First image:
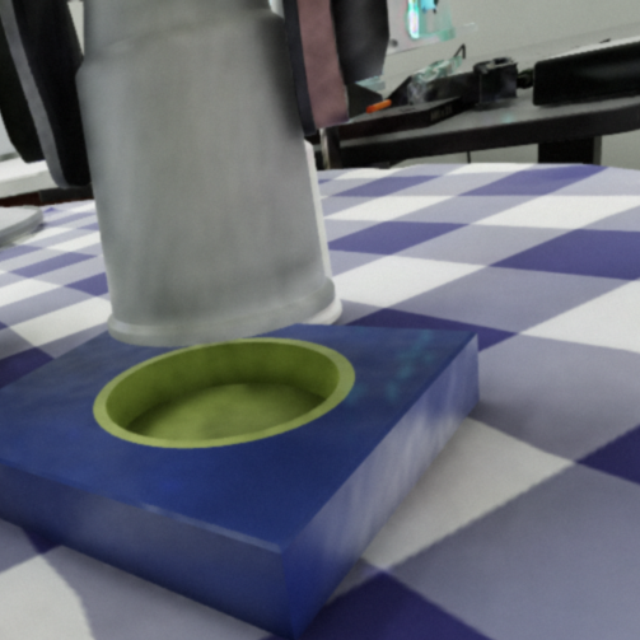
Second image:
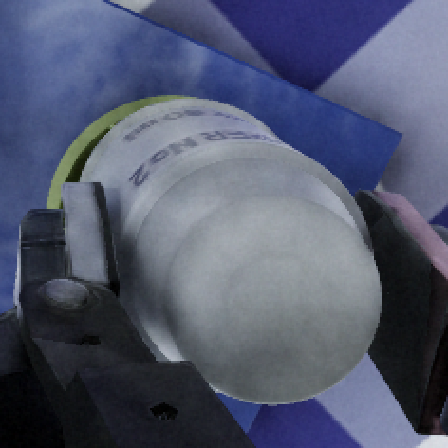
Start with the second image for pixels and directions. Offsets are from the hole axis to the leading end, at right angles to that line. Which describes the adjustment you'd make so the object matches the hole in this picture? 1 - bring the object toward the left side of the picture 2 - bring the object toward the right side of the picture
1
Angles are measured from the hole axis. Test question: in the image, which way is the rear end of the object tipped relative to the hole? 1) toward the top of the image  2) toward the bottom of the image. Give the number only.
1
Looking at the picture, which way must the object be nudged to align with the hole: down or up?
Down
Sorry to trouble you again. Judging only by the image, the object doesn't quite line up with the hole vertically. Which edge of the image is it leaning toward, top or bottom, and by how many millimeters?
Top, 4.8 mm
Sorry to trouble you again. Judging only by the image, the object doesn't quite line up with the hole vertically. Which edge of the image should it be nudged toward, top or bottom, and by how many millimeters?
Bottom, 4.8 mm
